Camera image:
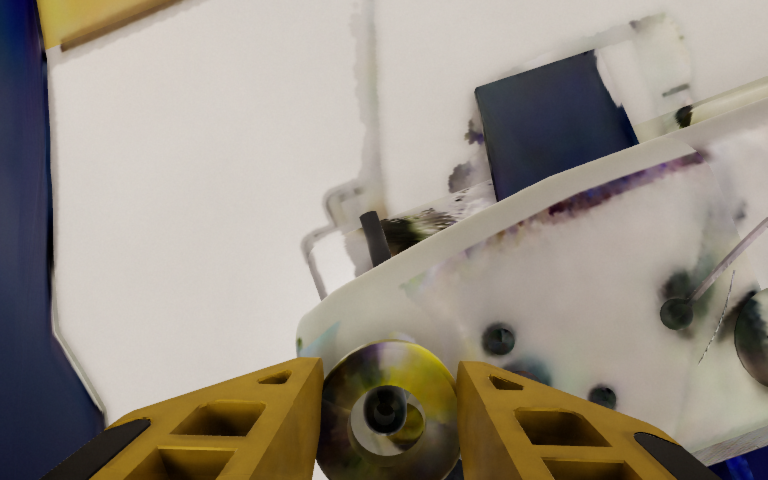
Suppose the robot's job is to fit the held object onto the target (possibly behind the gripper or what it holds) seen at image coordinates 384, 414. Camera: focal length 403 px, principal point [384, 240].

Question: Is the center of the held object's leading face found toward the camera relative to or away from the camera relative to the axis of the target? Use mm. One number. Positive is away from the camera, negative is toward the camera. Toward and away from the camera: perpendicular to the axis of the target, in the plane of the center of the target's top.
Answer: -1.6
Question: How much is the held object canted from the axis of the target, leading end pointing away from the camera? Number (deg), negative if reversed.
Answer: 0
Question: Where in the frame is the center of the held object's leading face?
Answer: [386, 415]
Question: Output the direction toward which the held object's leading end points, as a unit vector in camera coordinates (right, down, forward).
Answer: [0.03, 0.04, 1.00]
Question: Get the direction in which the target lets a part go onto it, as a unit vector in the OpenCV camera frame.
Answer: [0.04, 0.03, 1.00]
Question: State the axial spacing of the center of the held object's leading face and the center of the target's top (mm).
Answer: 4.8
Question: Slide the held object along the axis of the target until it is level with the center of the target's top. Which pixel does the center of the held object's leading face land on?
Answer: [387, 408]
